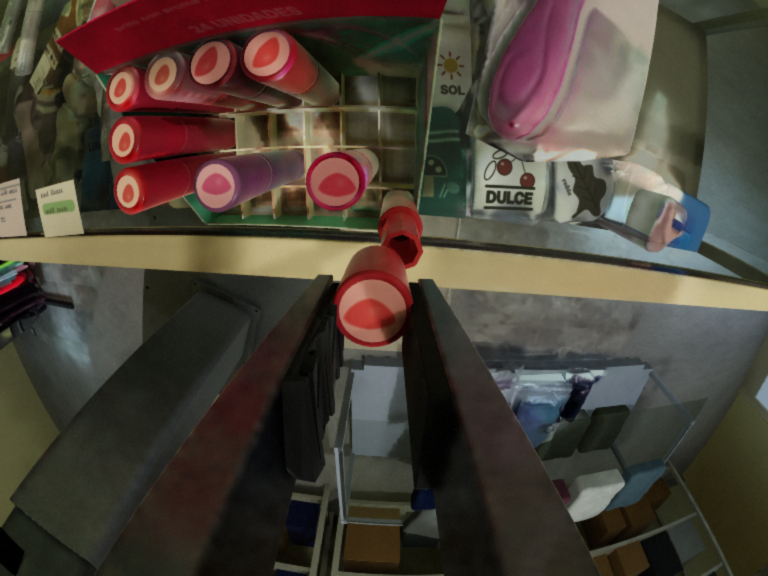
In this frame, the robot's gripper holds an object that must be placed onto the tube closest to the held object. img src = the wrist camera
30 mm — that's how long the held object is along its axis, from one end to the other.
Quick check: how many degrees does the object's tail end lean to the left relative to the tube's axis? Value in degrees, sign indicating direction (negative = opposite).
-1

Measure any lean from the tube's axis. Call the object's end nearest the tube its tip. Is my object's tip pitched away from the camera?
Yes.

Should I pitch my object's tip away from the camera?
No.

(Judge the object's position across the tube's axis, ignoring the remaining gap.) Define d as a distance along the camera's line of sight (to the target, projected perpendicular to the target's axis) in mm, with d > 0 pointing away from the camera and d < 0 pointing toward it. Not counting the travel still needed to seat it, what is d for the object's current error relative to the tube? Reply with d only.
5.3

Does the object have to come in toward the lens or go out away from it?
in
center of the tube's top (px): [401, 250]
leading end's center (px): [376, 273]
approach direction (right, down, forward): [0.03, -0.41, 0.91]

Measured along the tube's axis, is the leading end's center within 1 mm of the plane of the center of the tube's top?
no
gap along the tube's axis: 6.5 mm
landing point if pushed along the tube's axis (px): [377, 266]
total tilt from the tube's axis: 7°
